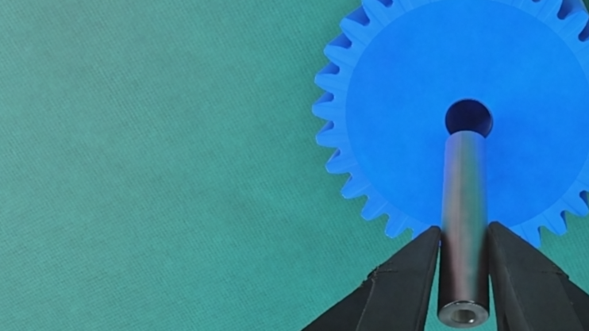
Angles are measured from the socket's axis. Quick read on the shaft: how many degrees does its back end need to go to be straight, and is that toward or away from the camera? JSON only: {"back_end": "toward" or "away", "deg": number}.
{"back_end": "toward", "deg": 23}
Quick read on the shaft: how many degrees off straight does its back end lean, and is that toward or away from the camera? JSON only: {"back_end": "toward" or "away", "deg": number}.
{"back_end": "away", "deg": 23}
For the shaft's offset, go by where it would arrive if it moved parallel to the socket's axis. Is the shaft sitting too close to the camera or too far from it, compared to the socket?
Too far
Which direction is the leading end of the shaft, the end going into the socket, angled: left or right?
left
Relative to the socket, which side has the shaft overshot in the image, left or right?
Right
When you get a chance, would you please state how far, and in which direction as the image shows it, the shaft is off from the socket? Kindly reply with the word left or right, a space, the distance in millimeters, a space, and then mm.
right 0.9 mm
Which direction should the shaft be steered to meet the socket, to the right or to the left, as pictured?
It should be steered to the left.
